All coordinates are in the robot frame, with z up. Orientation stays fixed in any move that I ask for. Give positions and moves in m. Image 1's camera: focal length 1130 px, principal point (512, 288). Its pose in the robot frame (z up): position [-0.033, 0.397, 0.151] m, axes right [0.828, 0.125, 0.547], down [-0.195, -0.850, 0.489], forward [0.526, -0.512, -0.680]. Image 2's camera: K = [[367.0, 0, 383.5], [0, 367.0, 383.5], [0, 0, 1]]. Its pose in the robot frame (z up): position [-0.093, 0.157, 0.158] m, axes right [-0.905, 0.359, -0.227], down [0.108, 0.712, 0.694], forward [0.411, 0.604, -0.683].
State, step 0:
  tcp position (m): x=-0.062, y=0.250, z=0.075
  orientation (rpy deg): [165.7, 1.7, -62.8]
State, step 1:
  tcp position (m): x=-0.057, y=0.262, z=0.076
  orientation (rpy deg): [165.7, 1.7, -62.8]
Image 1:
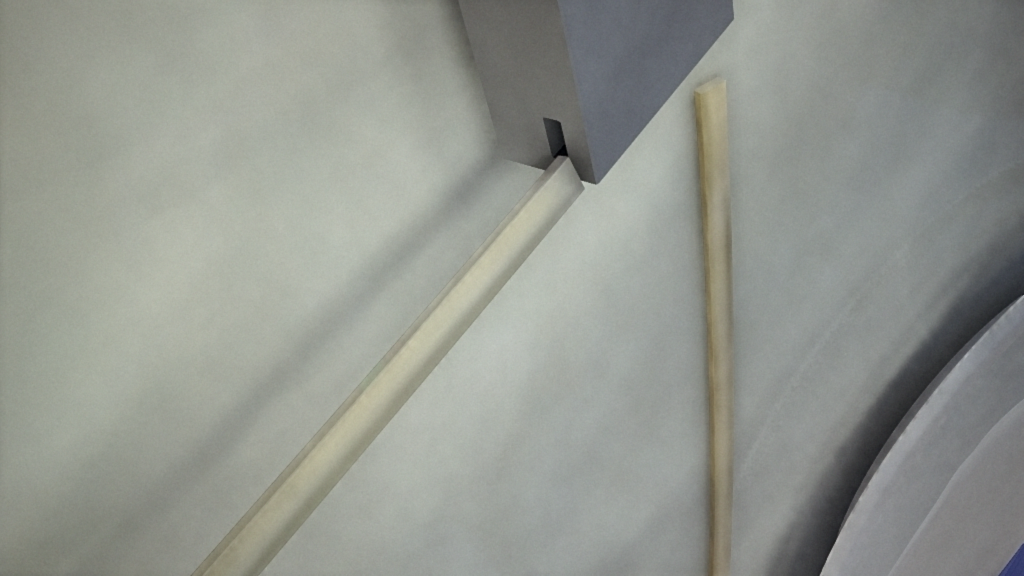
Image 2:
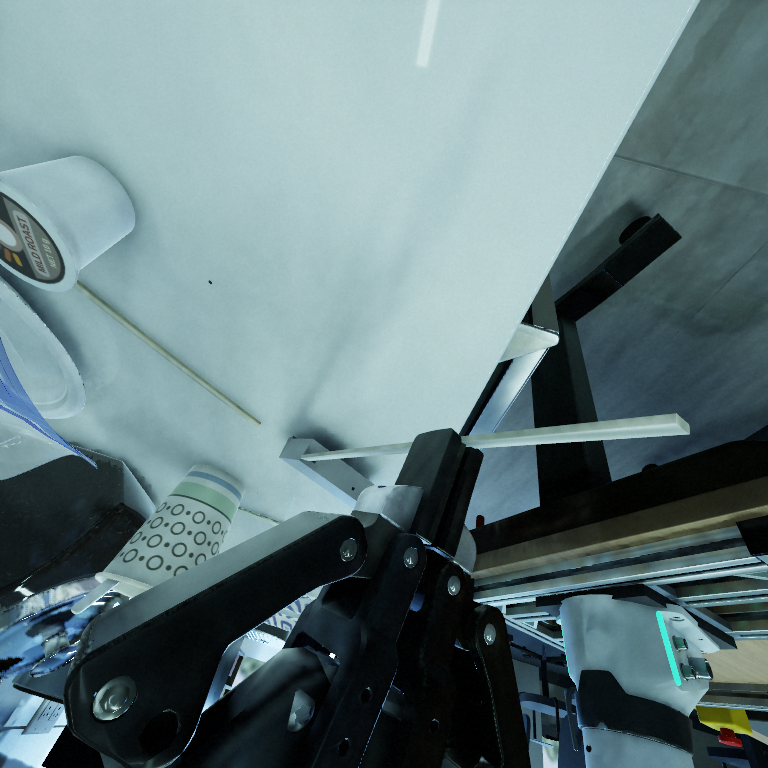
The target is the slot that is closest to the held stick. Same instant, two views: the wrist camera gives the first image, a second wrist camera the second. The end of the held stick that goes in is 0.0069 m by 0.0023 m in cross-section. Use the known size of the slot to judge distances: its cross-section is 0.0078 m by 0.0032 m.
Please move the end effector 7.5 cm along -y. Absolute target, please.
x=-0.057, y=0.187, z=0.076

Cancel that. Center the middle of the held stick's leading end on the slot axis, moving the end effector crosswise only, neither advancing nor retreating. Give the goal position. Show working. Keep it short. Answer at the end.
Now at x=-0.057, y=0.262, z=0.076
Move by x=-0.003, y=0.004, z=-0.002
x: -0.057 - 0.003 = -0.060
y: 0.262 + 0.004 = 0.266
z: 0.076 - 0.002 = 0.074
Answer: x=-0.060, y=0.266, z=0.074
